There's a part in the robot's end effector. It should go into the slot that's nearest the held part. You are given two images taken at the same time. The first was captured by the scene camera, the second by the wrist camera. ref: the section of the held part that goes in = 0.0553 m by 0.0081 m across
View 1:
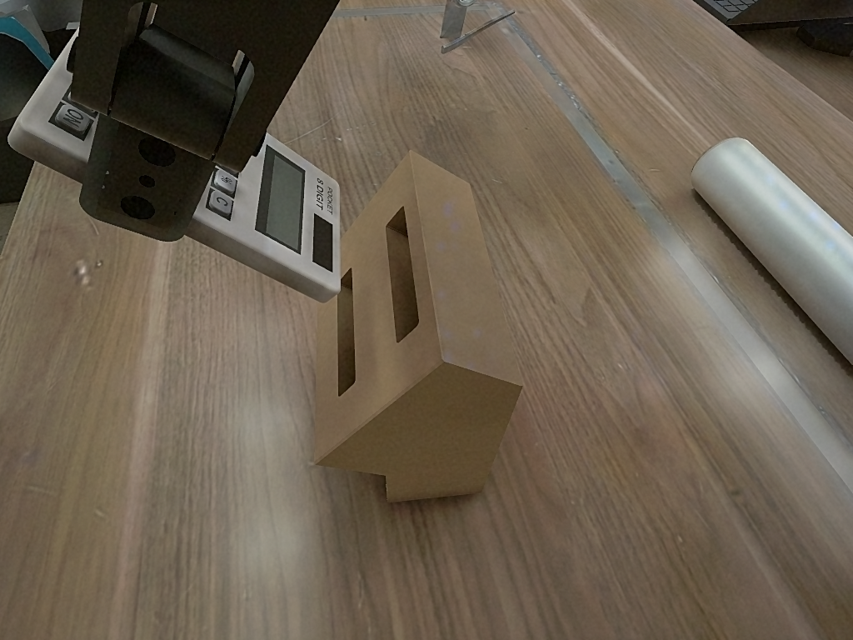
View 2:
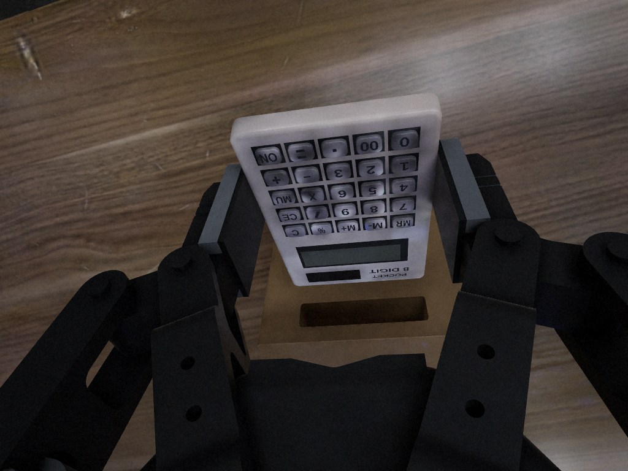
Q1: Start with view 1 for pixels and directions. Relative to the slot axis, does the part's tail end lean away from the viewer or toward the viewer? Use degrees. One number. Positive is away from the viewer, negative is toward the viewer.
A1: -7
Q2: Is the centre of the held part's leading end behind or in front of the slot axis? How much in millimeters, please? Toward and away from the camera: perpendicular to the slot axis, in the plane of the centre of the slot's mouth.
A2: 0.0 mm
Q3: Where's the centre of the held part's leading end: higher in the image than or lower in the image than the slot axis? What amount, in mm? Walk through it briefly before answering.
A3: Leading end at (334, 240), slot at (400, 269)
Gap along the axis ≈ 28.1 mm
Pushed straight in, it lands at (401, 268)
Its miss has a component of 1.3 px toward the top of the picture
Scale that way ≈ 2.67 px/mm
Offset = 1.3 / 2.67 = 0.5 mm
Final answer: Higher, 0.5 mm
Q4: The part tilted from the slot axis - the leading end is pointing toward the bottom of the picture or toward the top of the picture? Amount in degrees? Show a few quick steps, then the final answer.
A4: Leading end at (334, 240)
50 mm back along its center line: (195, 154)
If it were straight, that would be at (182, 176)
The difference has a component of 24.8 px toward the top of the picture
At about 3.48 px/mm, that's 24.8 / 3.48 = 7.1 mm
Its tail end leans asin(7.1 / 50) = 8° that way, so its leading end points toward the bottom of the picture
Final answer: Down, 8°
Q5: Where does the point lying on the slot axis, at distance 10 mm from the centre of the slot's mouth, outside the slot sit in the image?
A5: (378, 259)
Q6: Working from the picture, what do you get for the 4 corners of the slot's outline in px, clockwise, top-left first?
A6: (403, 204), (419, 323), (396, 344), (385, 226)
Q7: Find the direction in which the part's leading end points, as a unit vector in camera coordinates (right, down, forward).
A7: [0.67, 0.39, 0.63]
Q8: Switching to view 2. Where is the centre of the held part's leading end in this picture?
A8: (357, 275)
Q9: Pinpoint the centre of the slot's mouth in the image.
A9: (361, 311)
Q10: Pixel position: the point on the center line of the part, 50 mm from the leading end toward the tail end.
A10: (344, 202)
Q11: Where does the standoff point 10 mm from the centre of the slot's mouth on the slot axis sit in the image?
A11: (360, 299)
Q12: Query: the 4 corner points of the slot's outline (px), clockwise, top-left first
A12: (300, 303), (424, 296), (429, 320), (298, 327)
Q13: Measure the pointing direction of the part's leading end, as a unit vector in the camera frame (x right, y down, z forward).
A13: [0.17, 0.56, 0.81]
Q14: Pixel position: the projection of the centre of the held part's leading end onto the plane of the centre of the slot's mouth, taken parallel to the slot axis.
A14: (362, 312)
